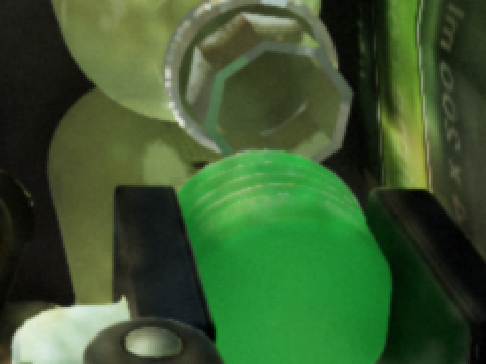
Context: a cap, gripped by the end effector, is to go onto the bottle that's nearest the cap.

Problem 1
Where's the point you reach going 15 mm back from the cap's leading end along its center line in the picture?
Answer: (280, 302)
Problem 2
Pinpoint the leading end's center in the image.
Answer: (257, 241)
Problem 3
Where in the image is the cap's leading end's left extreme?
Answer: (153, 242)
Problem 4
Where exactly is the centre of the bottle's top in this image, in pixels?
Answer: (279, 111)
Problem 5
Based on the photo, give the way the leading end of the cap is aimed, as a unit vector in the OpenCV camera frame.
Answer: [-0.02, -0.30, 0.95]
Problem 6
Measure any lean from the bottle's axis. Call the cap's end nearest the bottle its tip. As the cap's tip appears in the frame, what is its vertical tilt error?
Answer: Tip tilted up
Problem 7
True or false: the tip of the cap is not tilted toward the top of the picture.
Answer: False
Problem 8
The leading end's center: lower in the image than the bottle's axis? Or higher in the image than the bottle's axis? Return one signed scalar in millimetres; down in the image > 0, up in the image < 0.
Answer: 9.8
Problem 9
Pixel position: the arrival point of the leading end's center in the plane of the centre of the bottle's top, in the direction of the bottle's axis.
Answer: (223, 181)
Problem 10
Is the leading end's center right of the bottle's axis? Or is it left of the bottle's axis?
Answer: left
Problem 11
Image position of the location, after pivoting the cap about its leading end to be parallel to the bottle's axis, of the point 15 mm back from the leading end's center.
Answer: (287, 295)
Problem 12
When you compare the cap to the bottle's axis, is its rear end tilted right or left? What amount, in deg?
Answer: left, 3°
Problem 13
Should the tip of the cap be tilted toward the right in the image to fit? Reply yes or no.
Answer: no
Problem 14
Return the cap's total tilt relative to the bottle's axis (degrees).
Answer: 4°
